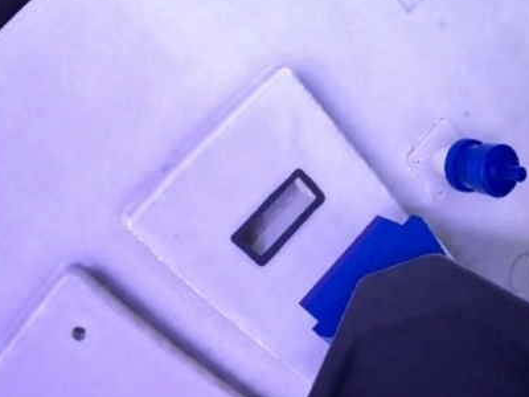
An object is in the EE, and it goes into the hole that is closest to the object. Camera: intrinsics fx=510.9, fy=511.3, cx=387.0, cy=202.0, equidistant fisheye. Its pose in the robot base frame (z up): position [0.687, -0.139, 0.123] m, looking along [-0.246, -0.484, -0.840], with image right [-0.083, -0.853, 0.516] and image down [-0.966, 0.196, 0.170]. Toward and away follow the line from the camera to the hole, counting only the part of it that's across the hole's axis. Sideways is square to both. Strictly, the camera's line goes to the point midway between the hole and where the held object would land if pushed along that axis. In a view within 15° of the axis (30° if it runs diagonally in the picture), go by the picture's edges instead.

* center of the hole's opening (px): [279, 217]
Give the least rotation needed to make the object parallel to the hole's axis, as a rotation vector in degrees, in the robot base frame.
[-1, 1, 0]
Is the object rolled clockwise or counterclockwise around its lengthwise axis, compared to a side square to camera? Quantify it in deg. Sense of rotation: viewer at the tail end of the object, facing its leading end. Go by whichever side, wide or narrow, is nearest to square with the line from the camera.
clockwise, 12 deg
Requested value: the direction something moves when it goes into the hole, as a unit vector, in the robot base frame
[0.00, 0.00, -1.00]
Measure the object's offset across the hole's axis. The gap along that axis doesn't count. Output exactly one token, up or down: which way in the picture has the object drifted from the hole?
down
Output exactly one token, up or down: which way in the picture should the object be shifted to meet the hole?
up
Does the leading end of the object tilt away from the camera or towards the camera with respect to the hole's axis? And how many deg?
towards, 1 deg
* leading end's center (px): [351, 271]
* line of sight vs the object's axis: 34 deg
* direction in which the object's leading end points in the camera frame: [-0.53, -0.18, 0.83]
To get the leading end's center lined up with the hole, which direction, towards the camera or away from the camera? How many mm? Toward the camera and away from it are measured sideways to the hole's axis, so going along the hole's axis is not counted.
away, 2 mm
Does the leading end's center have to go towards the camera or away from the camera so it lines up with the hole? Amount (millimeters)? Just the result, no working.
away, 2 mm
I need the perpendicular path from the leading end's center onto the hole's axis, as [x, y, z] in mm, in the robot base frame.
[-0.3, -2.9, 0.0]
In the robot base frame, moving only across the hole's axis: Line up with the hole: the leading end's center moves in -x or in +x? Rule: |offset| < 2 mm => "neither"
neither
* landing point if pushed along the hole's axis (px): [268, 218]
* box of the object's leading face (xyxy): [298, 214, 400, 327]
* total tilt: 1 deg
